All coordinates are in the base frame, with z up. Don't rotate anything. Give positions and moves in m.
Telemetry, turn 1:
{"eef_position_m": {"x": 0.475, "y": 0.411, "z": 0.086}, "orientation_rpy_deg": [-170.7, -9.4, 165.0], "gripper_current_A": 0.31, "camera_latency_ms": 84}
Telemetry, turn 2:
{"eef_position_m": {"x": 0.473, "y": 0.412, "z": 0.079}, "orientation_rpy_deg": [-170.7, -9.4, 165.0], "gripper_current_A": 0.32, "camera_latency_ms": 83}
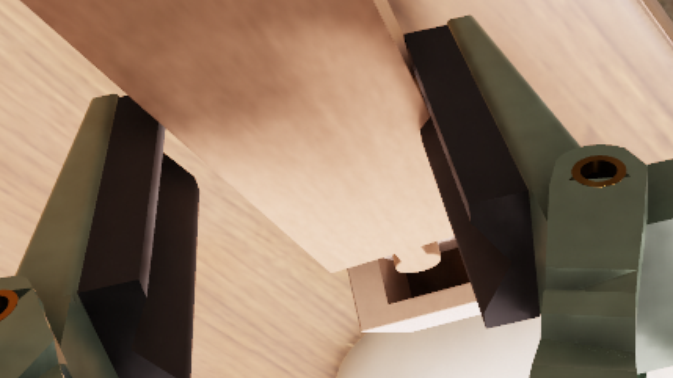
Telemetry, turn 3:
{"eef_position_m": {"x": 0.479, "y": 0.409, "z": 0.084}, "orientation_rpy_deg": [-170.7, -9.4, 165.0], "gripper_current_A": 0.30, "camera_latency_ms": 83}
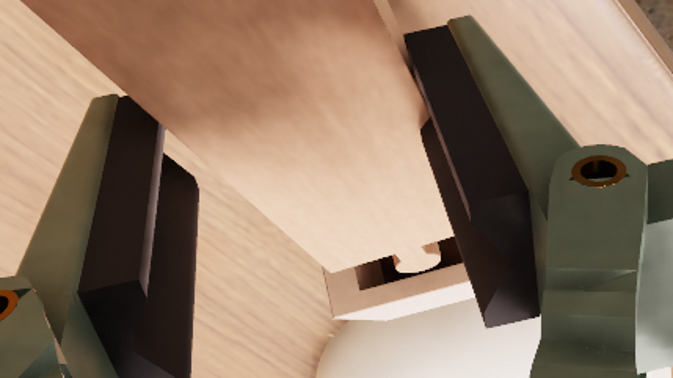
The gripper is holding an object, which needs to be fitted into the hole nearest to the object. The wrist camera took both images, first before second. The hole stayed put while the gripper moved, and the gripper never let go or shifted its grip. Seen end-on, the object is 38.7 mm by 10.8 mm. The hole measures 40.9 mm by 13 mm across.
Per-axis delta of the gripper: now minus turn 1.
{"x": 0.004, "y": -0.002, "z": -0.002}
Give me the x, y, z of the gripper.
{"x": 0.479, "y": 0.409, "z": 0.084}
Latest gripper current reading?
0.30 A
